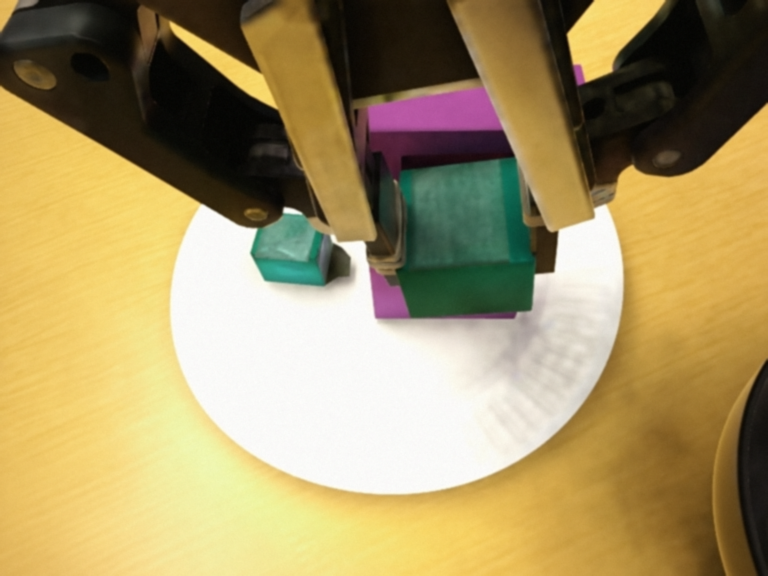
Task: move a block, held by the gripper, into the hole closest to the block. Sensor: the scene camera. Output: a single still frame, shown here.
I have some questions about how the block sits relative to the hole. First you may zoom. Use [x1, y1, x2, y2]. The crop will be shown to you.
[300, 90, 590, 380]
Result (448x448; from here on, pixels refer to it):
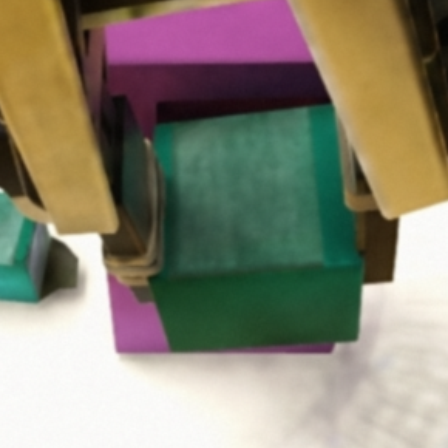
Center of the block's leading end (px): (251, 156)
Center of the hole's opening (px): (252, 149)
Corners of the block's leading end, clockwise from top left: (151, 120), (344, 97), (343, 190), (173, 206)
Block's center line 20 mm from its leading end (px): (255, 231)
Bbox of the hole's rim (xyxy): [154, 96, 367, 194]
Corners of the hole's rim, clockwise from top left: (154, 98), (367, 96), (336, 193), (155, 194)
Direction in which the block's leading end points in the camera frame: [0.05, -0.84, 0.54]
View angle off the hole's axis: 51 degrees
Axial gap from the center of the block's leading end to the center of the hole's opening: 3 mm
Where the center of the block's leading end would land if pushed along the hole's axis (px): (250, 144)
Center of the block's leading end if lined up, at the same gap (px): (253, 161)
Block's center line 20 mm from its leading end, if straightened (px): (257, 235)
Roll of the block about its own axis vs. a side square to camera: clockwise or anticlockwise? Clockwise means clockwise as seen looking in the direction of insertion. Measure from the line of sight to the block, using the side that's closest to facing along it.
Anticlockwise
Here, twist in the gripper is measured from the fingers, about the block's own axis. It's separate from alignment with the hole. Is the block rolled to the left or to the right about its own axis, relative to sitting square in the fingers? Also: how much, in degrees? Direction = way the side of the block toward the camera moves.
2 degrees right
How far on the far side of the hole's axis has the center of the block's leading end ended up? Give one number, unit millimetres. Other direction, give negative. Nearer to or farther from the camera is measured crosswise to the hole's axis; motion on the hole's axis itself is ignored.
-2
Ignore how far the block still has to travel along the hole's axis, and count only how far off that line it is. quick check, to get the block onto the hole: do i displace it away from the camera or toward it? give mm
away from the camera, 2 mm
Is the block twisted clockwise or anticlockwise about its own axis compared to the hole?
Anticlockwise
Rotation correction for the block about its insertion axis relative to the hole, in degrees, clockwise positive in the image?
+10
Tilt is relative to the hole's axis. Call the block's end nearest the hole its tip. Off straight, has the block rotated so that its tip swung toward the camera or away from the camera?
Away from the camera
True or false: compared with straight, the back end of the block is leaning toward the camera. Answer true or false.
true
